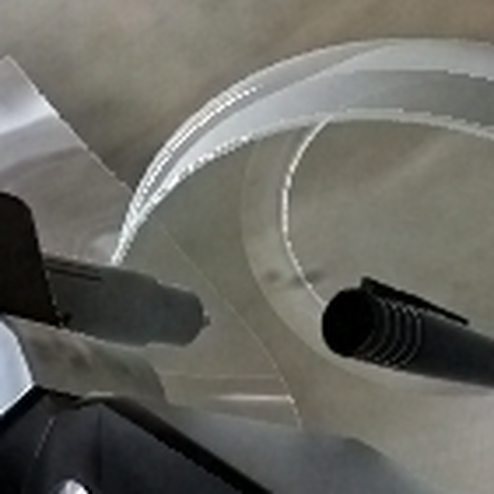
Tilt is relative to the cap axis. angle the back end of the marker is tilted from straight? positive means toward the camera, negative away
+10°

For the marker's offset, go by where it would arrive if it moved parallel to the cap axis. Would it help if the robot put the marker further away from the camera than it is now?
Yes

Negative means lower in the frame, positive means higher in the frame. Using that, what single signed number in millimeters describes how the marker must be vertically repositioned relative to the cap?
+6.2 mm

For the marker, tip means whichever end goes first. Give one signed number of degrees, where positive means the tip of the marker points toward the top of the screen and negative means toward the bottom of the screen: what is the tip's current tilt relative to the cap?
3

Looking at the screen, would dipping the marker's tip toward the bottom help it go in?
Yes
